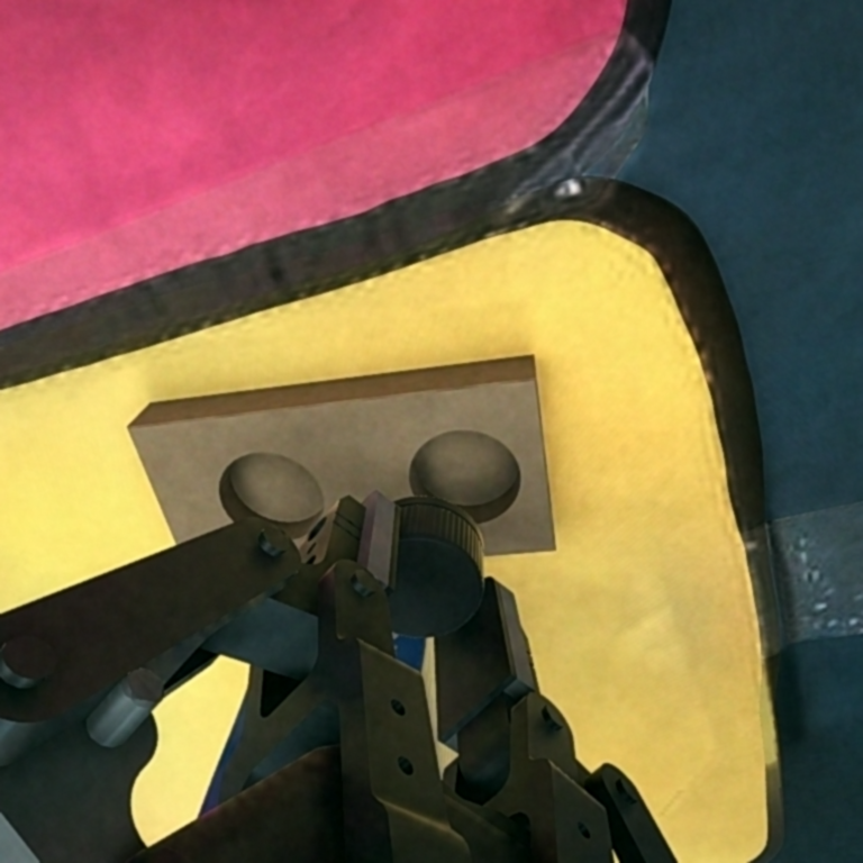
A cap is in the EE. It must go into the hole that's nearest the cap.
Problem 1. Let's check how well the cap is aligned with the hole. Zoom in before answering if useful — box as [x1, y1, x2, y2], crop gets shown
[280, 370, 540, 630]
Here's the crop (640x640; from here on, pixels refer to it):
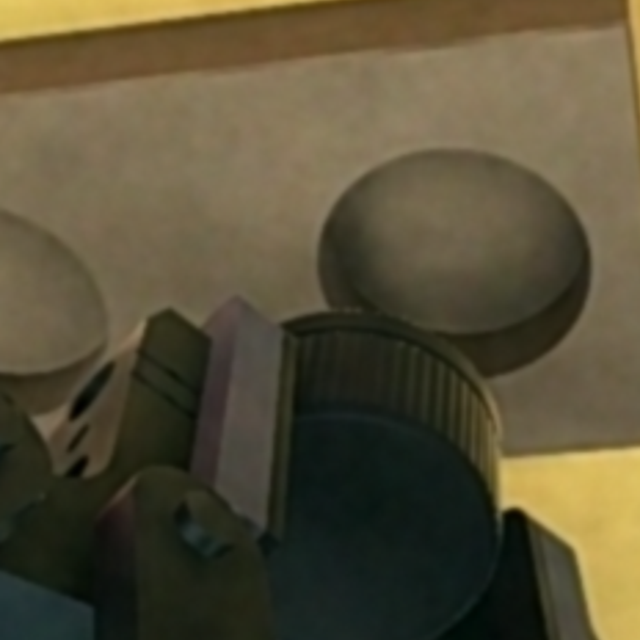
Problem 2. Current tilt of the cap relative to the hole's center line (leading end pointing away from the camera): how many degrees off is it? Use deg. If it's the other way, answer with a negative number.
2.9
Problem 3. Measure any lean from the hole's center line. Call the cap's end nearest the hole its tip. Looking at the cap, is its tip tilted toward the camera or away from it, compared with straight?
away
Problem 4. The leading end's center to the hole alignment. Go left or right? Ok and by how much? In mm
right, 8.7 mm
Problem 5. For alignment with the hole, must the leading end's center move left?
no
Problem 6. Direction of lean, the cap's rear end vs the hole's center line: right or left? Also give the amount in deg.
right, 2.0 deg
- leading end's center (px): (351, 434)
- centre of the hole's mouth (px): (453, 268)
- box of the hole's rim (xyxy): [318, 148, 591, 381]
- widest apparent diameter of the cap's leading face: 296 px
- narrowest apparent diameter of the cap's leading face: 243 px
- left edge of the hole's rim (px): (317, 251)
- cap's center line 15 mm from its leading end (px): (341, 527)
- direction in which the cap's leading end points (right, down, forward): [0.05, -0.44, 0.90]
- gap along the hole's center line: 32.6 mm
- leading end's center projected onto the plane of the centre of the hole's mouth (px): (379, 263)
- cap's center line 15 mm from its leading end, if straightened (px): (335, 533)
